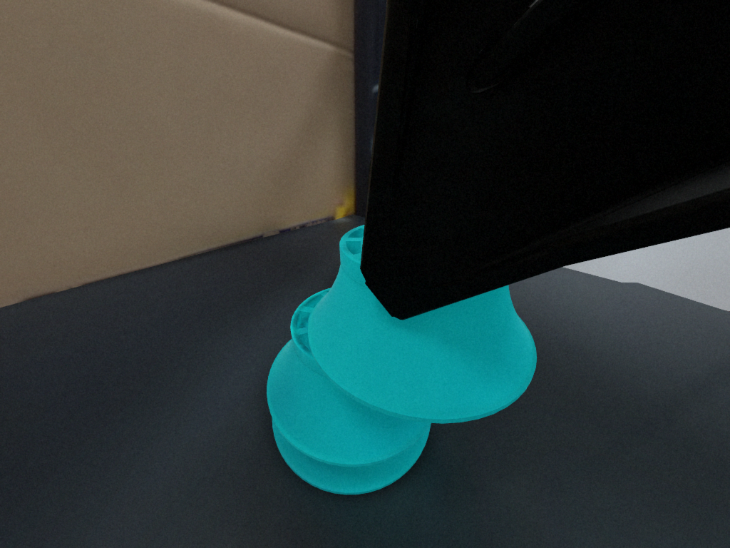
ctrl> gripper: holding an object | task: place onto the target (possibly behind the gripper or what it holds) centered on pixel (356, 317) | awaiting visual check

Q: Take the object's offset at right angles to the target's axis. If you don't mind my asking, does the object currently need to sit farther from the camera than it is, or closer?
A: farther

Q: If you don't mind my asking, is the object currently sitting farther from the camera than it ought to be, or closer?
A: closer

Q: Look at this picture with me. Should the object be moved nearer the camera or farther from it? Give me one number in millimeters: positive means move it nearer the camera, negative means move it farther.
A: -3 mm

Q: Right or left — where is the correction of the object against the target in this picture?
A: Left

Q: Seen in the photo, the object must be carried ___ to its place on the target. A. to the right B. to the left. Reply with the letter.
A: B

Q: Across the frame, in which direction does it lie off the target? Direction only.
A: right

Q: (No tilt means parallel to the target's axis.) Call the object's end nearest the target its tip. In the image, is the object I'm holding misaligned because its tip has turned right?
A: Yes

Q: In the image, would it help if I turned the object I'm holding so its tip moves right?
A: No

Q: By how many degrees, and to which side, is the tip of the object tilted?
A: 3° to the right
